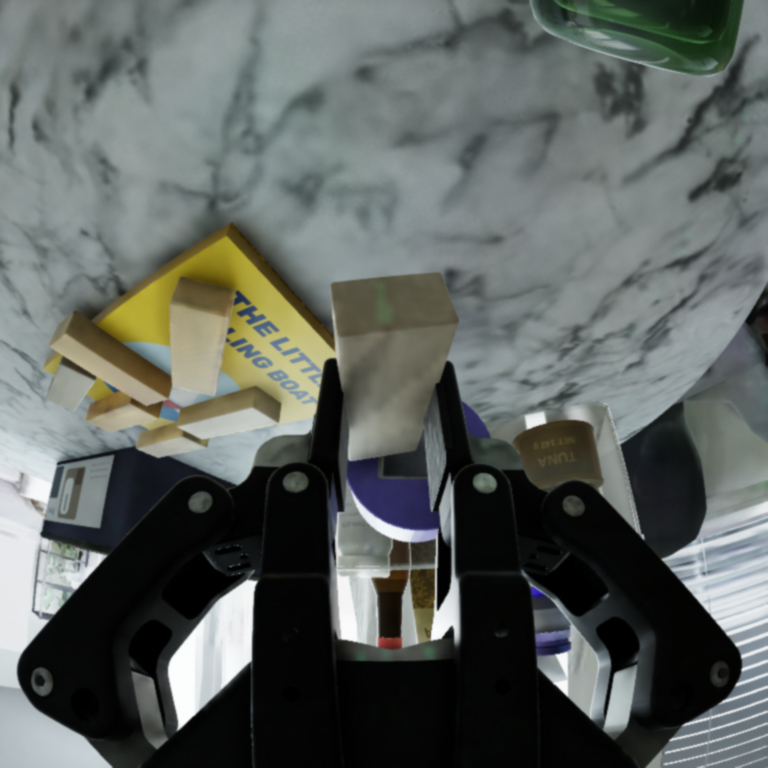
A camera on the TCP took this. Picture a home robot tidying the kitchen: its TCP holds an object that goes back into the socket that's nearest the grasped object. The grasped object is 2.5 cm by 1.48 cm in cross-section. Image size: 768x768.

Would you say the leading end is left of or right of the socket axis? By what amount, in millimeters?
Left, 15.4 mm
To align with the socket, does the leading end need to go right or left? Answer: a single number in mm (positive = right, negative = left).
15.4
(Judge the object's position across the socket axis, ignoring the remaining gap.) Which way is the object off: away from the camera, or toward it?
away
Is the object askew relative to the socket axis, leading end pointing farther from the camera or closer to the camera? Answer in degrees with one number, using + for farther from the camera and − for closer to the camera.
-1
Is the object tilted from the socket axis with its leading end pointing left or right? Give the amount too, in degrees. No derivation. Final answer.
Left, 3°
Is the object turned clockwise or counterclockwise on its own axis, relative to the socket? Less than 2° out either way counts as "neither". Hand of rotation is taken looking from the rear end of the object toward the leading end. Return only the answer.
Counterclockwise
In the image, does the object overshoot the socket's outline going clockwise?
No.
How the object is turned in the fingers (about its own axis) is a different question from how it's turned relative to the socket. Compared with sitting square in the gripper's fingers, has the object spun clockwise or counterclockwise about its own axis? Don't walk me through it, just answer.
Counterclockwise
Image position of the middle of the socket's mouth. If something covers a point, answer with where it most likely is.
(420, 454)
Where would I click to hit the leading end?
(379, 437)
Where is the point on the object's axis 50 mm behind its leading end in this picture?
(386, 364)
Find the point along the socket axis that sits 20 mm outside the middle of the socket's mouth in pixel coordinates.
(424, 433)
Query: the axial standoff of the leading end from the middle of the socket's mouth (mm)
1.6 mm
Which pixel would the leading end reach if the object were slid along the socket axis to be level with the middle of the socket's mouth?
(379, 439)
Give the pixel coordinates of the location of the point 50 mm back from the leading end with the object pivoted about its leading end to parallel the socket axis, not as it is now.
(375, 365)
